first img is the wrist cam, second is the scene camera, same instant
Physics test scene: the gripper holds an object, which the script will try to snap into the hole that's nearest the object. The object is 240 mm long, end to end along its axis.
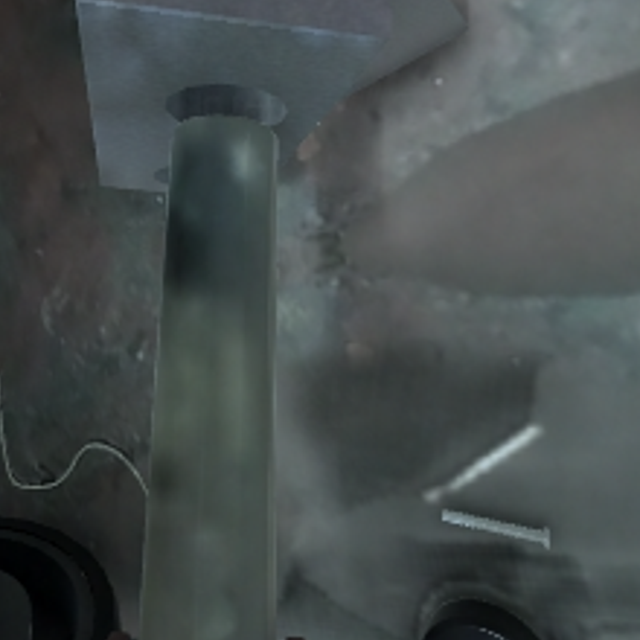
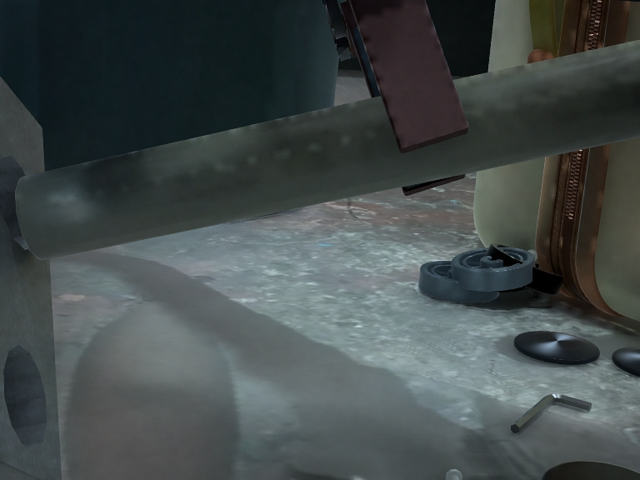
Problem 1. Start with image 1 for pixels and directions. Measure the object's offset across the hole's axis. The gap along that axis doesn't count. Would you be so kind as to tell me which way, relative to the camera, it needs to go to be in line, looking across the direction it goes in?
Toward the camera
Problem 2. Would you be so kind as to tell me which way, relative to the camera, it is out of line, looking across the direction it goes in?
Away from the camera
